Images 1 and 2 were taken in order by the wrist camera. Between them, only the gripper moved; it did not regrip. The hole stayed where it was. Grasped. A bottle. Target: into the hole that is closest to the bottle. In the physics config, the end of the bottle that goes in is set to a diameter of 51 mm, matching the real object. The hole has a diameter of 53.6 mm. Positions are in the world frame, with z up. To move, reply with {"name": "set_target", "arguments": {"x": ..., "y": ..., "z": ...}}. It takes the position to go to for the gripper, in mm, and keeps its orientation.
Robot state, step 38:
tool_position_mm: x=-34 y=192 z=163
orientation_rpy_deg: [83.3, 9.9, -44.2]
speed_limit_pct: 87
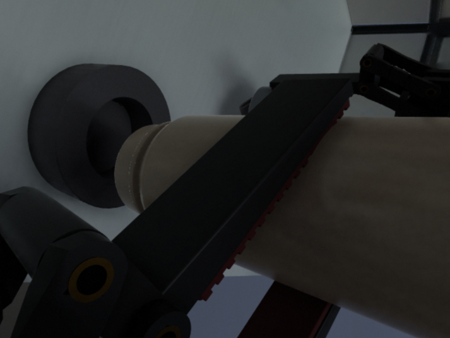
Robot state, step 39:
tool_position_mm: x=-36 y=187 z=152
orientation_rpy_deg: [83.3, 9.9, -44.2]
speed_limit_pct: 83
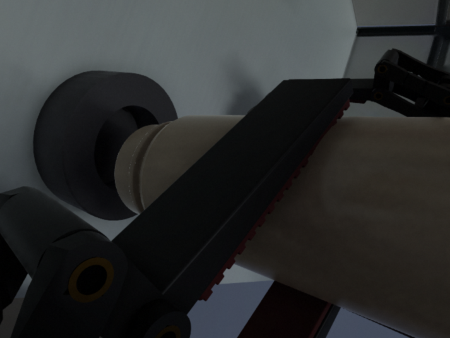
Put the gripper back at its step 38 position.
{"name": "set_target", "arguments": {"x": -34, "y": 192, "z": 163}}
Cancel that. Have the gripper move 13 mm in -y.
{"name": "set_target", "arguments": {"x": -36, "y": 174, "z": 152}}
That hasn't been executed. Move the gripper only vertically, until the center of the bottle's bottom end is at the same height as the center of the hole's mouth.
{"name": "set_target", "arguments": {"x": -36, "y": 187, "z": 116}}
